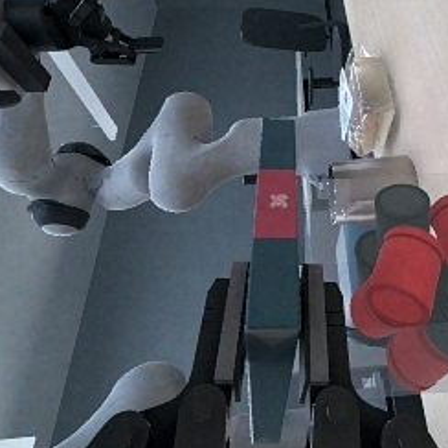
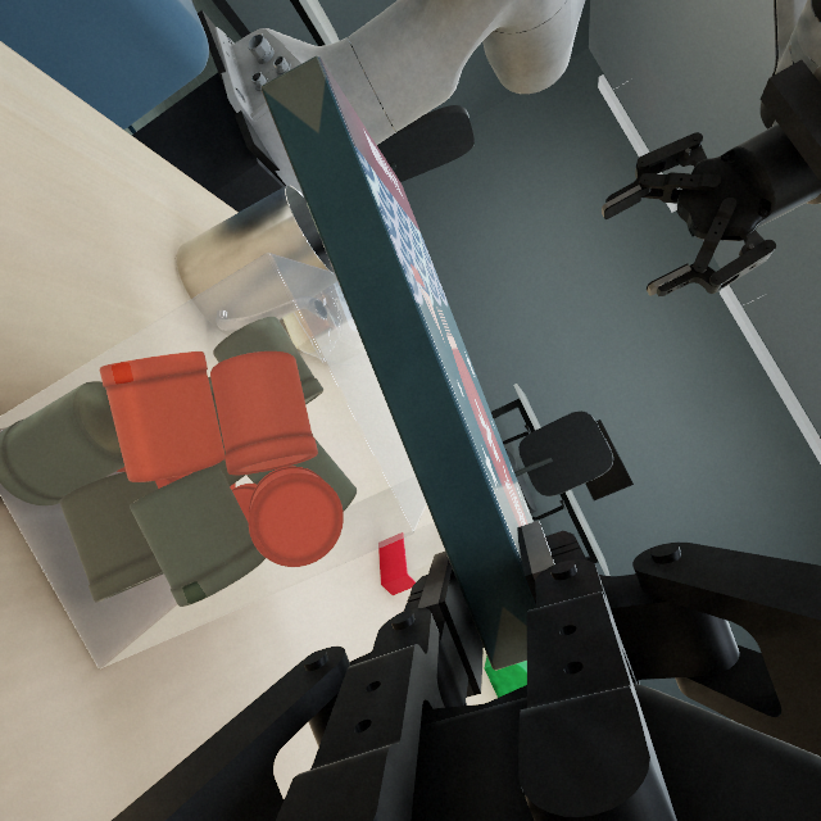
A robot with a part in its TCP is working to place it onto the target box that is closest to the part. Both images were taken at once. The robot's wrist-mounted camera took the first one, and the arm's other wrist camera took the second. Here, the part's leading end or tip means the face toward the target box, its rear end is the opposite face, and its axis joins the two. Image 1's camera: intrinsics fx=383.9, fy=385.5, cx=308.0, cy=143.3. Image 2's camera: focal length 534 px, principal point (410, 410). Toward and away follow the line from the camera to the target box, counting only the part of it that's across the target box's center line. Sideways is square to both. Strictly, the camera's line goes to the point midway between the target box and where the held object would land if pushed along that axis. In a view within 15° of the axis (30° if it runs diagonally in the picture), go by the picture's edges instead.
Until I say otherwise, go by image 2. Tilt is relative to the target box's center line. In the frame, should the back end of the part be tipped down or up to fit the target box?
up

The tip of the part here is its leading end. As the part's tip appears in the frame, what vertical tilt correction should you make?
Tip tilted down

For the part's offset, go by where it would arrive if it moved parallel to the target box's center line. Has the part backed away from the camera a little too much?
No

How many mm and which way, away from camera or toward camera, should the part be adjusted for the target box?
3.1 mm away from the camera.

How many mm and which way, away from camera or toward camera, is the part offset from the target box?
3.1 mm toward the camera.

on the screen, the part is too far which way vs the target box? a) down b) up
a

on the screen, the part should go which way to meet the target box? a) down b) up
b

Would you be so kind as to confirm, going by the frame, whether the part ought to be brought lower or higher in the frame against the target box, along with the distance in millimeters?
Higher, 4.5 mm
